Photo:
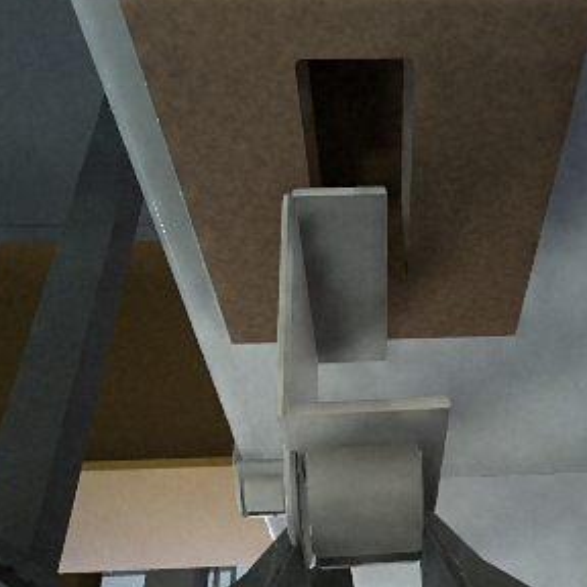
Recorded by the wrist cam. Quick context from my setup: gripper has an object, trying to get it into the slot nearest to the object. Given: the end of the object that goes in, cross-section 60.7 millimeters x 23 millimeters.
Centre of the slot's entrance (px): (360, 186)
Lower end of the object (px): (342, 283)
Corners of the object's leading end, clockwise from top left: (281, 187), (386, 184), (386, 354), (309, 357)

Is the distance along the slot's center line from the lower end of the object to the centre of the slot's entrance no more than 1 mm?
No
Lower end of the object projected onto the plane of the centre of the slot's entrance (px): (342, 249)

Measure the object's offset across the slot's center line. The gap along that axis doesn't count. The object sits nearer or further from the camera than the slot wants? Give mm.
Further, 20 mm.

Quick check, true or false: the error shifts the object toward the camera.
False

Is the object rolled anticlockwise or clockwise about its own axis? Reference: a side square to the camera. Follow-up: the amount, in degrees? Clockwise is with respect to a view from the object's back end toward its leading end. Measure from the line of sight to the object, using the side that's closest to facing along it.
Anticlockwise, 2°

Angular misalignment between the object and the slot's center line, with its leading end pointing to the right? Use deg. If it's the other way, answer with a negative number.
-1
